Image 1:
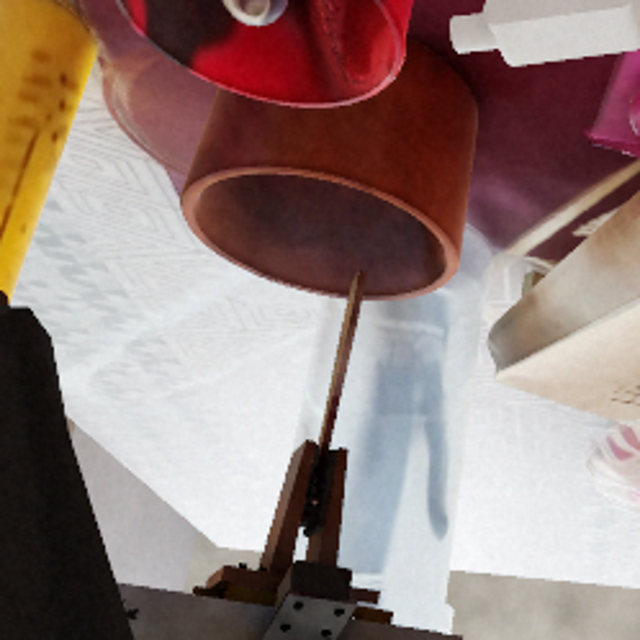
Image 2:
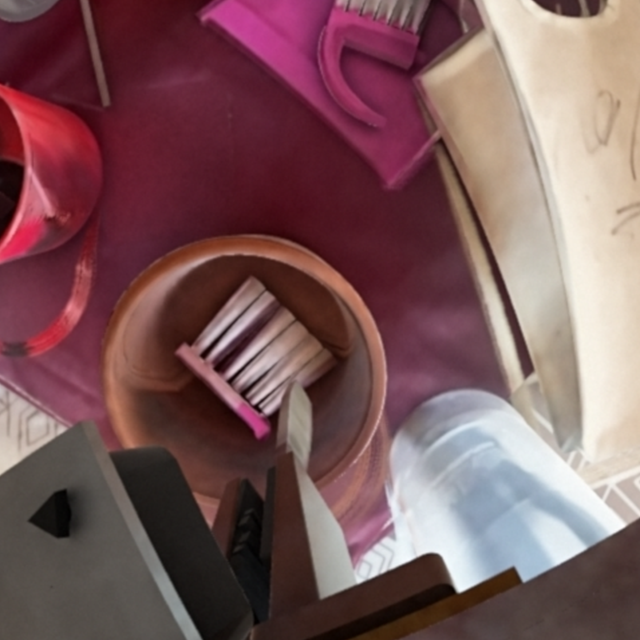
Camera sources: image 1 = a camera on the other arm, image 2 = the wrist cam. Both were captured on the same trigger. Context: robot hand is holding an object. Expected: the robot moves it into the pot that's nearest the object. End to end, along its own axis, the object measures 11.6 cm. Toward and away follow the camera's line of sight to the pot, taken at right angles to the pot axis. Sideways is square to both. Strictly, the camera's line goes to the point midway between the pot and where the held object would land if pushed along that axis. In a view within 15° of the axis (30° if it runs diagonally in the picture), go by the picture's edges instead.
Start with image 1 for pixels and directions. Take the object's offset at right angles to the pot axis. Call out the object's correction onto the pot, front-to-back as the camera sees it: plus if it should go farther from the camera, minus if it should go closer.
-18 mm
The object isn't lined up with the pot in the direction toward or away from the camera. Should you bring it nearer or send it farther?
Nearer
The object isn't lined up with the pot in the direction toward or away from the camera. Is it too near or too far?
Too far
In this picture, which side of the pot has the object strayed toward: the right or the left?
It has strayed toward the right.
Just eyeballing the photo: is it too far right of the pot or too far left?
It's too far right.
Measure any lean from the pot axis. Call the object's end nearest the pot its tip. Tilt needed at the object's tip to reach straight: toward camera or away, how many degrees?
Toward, 4°
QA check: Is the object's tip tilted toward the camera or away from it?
The tip is tilted 4° away from the camera.
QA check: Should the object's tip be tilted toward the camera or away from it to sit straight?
The tip should be tilted 4° toward the camera.
